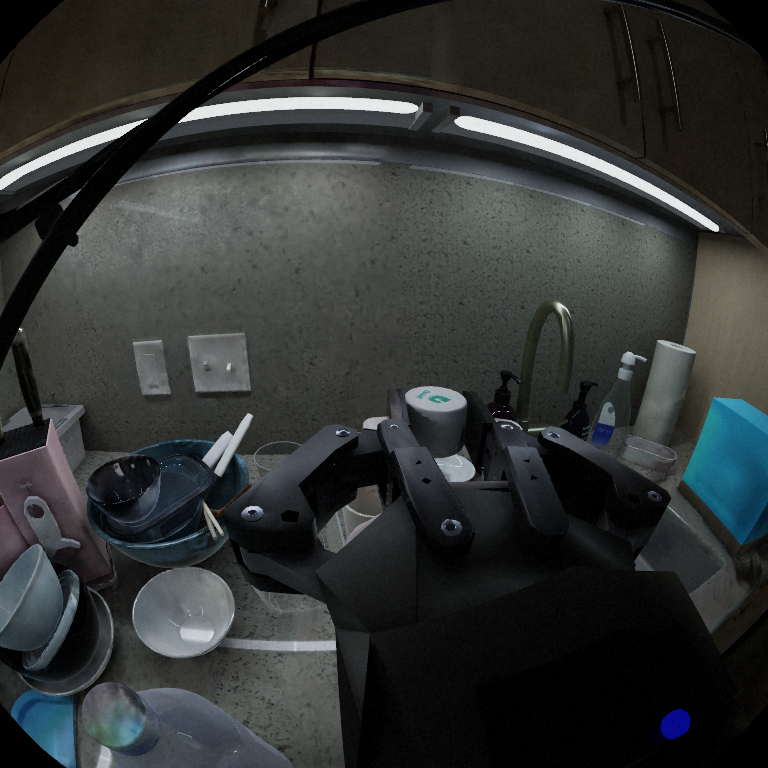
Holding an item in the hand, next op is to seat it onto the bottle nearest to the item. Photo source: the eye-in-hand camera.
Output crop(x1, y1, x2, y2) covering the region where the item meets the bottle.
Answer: crop(340, 380, 510, 550)
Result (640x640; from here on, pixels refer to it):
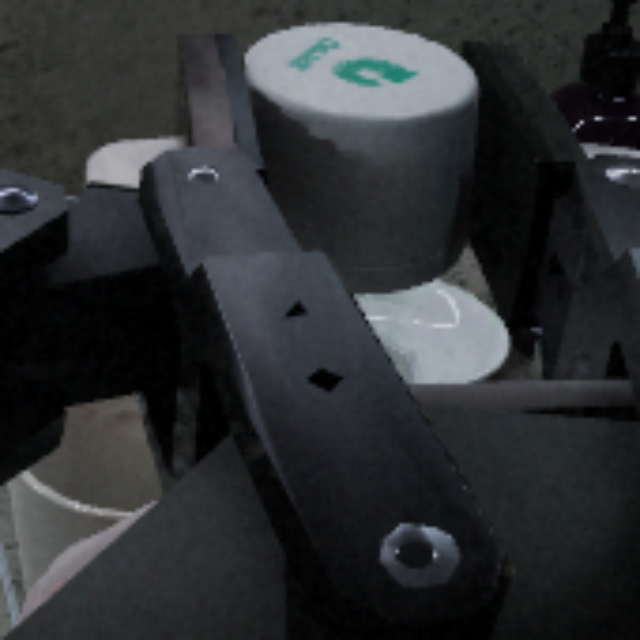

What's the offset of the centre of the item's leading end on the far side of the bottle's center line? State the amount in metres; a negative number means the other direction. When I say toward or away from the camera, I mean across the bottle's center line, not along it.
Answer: 0.012

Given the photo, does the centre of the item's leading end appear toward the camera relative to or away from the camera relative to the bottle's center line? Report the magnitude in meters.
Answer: Away, 0.012 m

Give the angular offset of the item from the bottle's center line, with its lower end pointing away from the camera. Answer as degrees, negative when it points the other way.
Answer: 1

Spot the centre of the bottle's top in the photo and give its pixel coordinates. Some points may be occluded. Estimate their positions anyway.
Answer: (328, 377)

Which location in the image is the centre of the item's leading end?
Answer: (342, 227)

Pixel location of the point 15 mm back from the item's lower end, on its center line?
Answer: (354, 125)

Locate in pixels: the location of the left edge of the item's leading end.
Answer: (220, 213)

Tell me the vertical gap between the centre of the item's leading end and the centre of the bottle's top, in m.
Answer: 0.016 m

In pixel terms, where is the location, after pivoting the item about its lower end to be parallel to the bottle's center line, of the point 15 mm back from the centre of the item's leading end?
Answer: (354, 124)

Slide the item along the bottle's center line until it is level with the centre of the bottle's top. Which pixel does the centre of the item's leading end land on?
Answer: (331, 324)
